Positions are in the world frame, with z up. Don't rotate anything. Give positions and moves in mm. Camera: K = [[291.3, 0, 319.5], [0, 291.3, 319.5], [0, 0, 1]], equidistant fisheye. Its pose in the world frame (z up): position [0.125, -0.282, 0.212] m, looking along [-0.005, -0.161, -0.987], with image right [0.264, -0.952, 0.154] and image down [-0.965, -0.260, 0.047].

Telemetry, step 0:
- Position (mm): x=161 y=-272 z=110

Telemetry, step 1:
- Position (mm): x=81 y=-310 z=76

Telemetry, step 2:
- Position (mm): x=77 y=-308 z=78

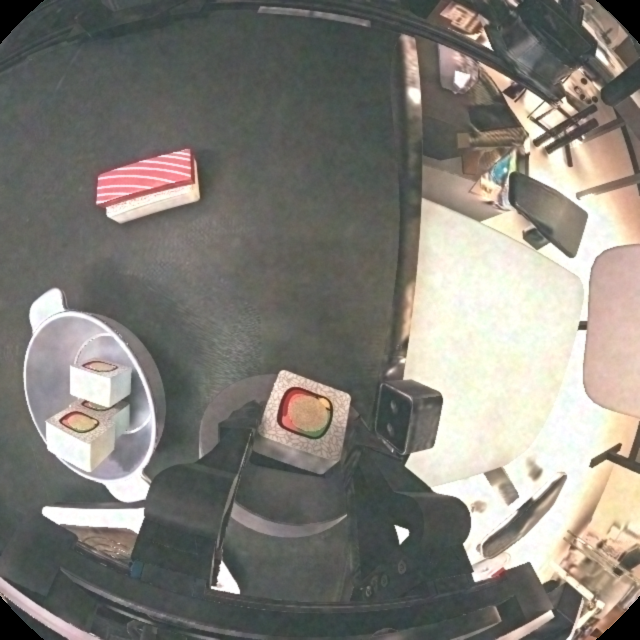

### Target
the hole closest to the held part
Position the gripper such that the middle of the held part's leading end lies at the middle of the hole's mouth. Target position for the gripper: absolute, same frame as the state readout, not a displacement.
x=72 y=-308 z=75
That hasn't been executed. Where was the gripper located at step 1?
x=81 y=-310 z=76
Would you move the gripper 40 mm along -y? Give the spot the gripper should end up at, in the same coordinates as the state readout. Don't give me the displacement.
x=77 y=-348 z=78
